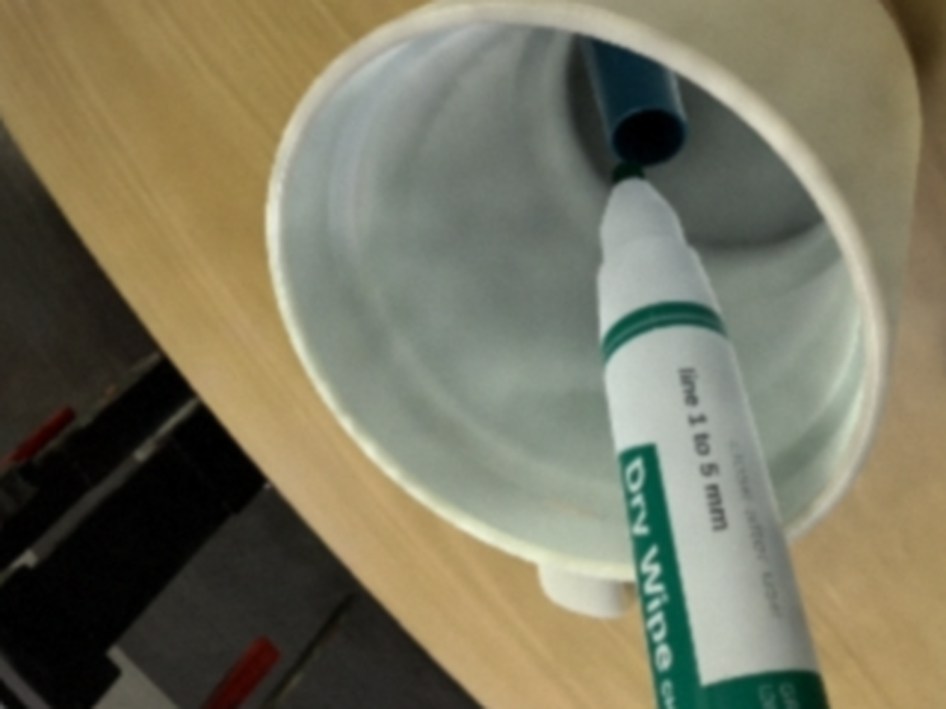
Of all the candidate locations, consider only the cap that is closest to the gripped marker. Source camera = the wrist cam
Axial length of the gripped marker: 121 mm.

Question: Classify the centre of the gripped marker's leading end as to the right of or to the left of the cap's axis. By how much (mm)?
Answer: 4.1 mm left
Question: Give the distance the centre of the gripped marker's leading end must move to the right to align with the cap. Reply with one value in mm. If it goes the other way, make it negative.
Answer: 4.1
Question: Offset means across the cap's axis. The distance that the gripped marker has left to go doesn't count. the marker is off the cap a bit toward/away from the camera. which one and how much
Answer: toward, 5.9 mm
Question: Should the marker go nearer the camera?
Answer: No
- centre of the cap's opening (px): (648, 137)
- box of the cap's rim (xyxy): [612, 108, 683, 164]
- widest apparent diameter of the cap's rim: 73 px
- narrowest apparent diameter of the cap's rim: 55 px
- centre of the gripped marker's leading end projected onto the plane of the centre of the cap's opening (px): (619, 118)
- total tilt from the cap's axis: 0°
